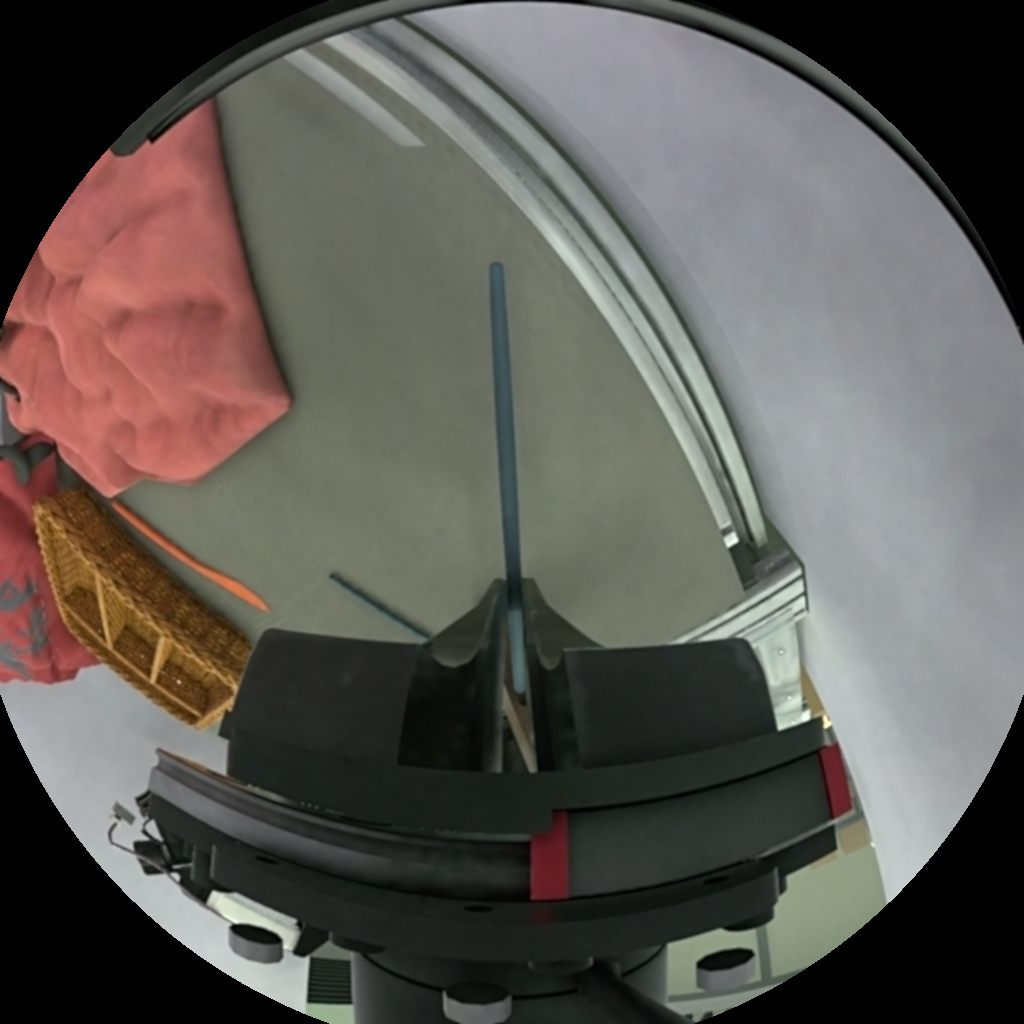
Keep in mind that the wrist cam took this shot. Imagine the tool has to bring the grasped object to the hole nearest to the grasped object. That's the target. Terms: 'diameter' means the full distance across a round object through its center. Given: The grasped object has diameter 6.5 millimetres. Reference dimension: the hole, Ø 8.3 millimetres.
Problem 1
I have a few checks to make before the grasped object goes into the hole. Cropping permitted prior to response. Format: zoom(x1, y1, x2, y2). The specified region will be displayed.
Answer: zoom(470, 630, 570, 730)
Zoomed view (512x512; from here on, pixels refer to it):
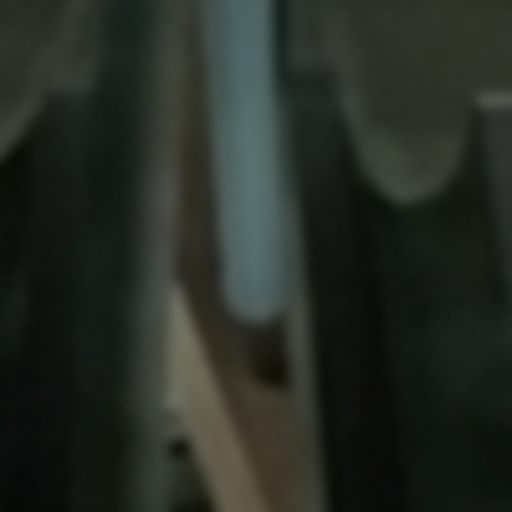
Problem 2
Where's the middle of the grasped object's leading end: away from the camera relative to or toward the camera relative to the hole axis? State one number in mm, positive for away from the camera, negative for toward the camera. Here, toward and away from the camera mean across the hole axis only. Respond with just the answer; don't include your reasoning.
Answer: 6.1
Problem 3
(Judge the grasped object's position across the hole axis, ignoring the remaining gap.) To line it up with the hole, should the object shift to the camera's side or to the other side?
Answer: the camera's side
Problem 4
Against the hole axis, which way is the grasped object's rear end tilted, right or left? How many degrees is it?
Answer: 0°
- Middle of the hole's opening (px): (280, 357)
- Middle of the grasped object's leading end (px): (257, 297)
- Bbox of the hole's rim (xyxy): [242, 324, 319, 390]
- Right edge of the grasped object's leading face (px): (288, 296)
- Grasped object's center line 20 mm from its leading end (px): (252, 207)
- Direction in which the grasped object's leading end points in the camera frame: [0.04, 0.82, 0.58]
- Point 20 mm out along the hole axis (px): (277, 270)
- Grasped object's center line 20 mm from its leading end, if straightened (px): (252, 206)
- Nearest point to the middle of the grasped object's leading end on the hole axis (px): (280, 345)
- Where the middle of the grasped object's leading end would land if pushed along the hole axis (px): (258, 309)
